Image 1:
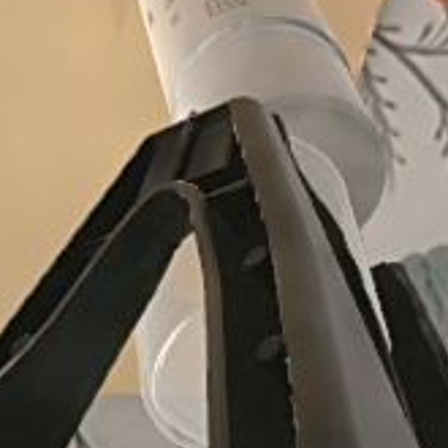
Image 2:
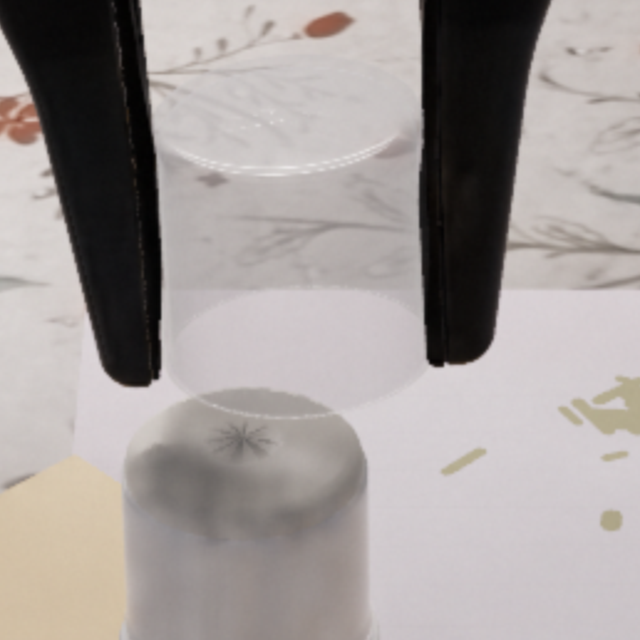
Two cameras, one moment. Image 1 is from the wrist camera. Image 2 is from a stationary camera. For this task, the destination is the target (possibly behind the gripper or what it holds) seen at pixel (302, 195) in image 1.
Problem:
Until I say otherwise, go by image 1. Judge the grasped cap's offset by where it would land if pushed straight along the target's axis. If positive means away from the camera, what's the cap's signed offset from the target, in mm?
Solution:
-3.3 mm
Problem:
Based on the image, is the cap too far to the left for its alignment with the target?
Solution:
Yes
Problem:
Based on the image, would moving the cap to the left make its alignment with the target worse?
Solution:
Yes
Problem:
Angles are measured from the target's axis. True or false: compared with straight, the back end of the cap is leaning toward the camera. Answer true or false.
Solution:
false
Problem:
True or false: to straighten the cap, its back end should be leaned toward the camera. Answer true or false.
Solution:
true
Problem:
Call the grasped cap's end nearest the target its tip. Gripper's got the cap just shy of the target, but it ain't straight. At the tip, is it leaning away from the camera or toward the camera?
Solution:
Toward
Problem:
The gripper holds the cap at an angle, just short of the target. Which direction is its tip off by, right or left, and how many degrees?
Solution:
Right, 4.5 degrees
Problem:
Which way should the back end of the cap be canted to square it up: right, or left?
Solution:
It should be canted right.
